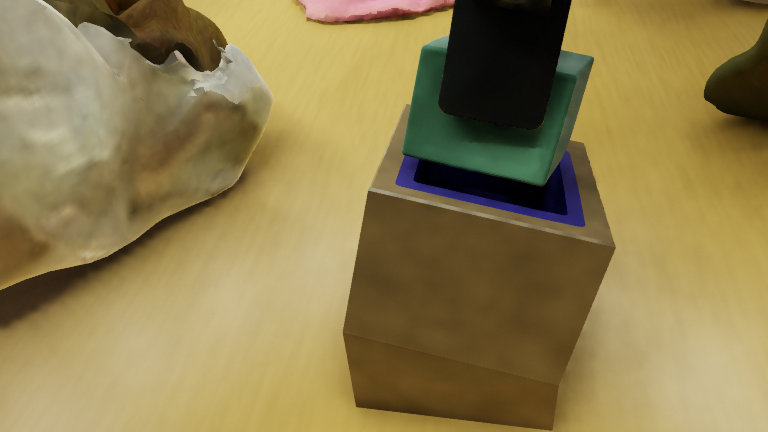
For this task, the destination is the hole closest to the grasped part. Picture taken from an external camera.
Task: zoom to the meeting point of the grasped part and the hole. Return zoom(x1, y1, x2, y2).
zoom(310, 30, 650, 370)
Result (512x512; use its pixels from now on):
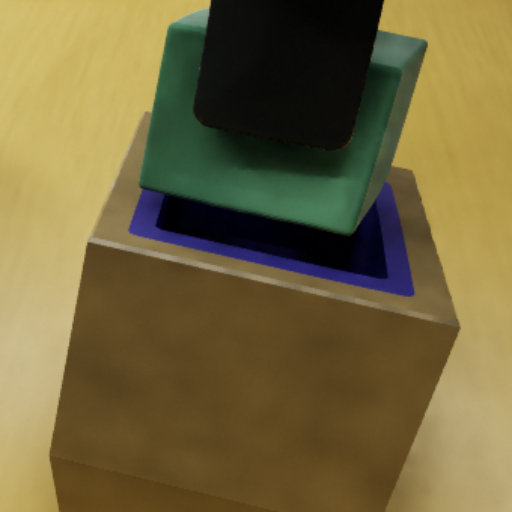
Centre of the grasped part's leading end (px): (268, 187)
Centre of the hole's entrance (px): (274, 204)
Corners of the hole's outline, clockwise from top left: (179, 142), (372, 185), (391, 282), (154, 228)
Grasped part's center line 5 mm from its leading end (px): (275, 158)
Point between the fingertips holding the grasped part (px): (280, 110)
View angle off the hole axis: 67°
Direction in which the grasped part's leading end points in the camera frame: [-0.14, 0.90, 0.42]
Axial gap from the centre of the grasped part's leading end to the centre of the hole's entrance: 3.0 mm
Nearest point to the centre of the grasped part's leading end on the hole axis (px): (278, 188)
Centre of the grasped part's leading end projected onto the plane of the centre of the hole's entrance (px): (264, 203)
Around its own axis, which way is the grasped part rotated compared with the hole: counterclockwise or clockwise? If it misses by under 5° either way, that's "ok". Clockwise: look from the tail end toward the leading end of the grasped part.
Clockwise
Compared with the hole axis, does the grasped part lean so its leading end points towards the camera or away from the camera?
Towards
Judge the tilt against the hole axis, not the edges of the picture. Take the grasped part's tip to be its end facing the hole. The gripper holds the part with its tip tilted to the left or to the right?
The tip is tilted to the right.
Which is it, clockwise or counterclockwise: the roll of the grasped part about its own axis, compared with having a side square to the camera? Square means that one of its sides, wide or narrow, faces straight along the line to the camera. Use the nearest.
Clockwise
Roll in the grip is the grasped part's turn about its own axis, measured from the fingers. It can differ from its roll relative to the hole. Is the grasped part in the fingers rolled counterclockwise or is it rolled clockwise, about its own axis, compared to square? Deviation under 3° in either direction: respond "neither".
Clockwise
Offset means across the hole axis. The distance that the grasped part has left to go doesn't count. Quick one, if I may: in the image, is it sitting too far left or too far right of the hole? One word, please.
left
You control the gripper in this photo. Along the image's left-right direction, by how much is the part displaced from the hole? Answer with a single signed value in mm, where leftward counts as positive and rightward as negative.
+1.7 mm
